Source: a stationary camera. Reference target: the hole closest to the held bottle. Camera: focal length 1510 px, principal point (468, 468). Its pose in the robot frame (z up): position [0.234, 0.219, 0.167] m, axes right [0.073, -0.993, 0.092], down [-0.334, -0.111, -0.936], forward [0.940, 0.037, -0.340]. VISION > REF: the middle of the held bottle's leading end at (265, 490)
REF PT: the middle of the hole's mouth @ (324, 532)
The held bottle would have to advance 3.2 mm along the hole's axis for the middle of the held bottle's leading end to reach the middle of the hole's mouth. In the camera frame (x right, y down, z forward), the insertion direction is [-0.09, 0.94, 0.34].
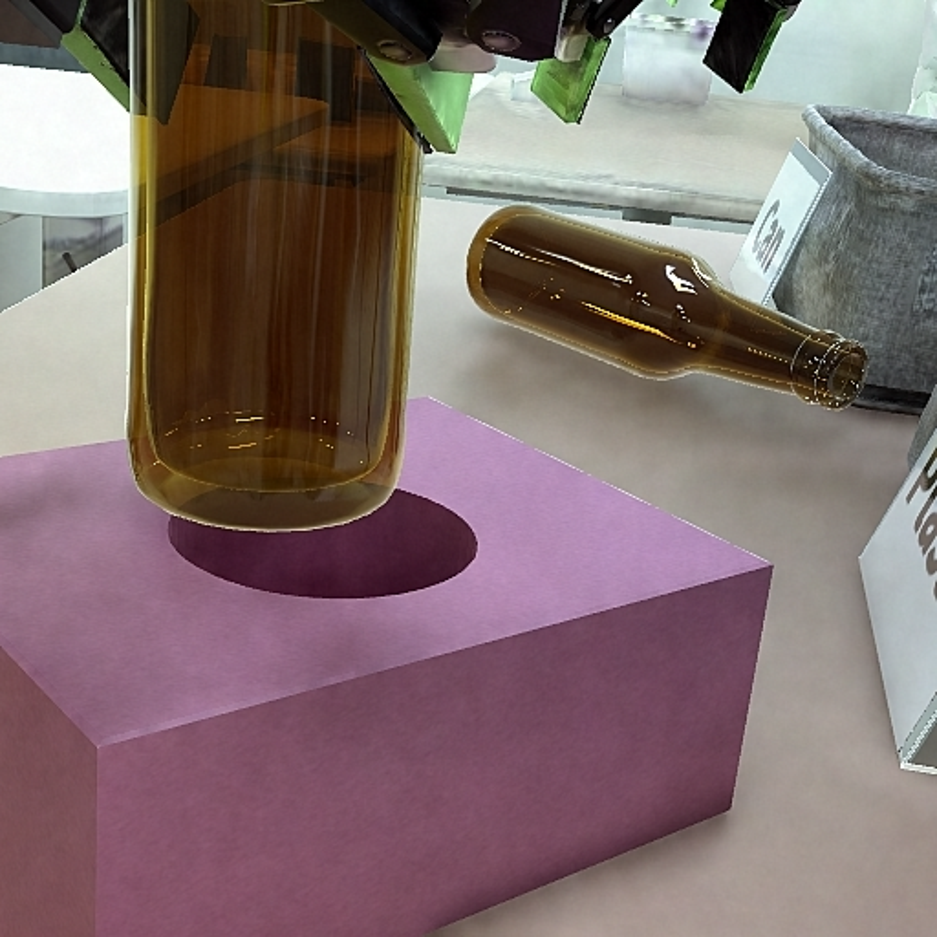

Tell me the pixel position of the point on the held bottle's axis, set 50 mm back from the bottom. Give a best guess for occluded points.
(274, 236)
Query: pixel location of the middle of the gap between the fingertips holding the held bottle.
(312, 88)
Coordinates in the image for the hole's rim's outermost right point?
(477, 540)
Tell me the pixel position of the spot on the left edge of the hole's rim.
(167, 524)
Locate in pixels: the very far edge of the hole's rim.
(324, 477)
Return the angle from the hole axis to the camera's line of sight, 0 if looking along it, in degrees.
67°
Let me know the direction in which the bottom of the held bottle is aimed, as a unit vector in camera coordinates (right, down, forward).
[-0.08, 0.94, 0.33]
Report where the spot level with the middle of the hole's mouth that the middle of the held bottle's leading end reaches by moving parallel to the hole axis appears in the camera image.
(264, 505)
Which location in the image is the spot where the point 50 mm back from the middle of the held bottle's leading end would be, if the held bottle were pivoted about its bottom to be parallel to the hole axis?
(277, 237)
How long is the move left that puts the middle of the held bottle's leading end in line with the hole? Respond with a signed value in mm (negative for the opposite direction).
-11.7
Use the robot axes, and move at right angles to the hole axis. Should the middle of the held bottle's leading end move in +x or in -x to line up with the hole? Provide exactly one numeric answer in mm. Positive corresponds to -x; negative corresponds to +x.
9.8
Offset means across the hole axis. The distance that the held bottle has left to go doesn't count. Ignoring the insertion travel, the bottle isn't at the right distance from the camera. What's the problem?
It's too far from the camera.
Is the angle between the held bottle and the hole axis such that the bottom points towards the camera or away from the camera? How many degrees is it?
towards, 1°
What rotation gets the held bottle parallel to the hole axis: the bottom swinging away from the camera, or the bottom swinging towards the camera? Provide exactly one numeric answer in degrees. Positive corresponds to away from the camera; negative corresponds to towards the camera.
1
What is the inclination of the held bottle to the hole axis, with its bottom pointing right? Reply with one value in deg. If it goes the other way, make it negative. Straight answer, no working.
1
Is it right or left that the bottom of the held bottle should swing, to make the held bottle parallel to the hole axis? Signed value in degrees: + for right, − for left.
-1
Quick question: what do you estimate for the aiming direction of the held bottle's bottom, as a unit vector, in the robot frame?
[-0.01, -0.01, -1.00]
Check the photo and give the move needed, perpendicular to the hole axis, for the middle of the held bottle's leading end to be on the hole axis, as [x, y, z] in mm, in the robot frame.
[-9.8, -13.5, 0.0]
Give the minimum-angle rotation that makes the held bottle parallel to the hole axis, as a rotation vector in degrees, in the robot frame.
[1, -1, 0]
